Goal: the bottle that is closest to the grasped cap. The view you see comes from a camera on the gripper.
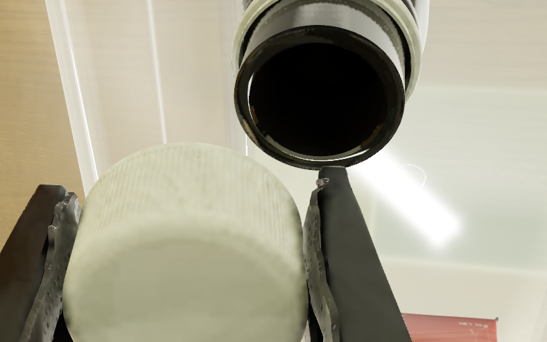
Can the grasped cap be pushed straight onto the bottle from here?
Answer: No. Swing the grasped cap's tail end 9.1° to the left and 7.5° away from the viewer, pivoting on its leading end. Shift the grasped cap 12 mm to the right and 12 mm toward the viewer. Then push it straight on.
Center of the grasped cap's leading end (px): (190, 238)
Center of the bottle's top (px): (316, 105)
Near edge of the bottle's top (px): (339, 28)
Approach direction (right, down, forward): [0.23, -0.61, 0.76]
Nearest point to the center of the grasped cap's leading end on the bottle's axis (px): (300, 196)
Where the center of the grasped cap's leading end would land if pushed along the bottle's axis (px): (220, 147)
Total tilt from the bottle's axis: 11.8°
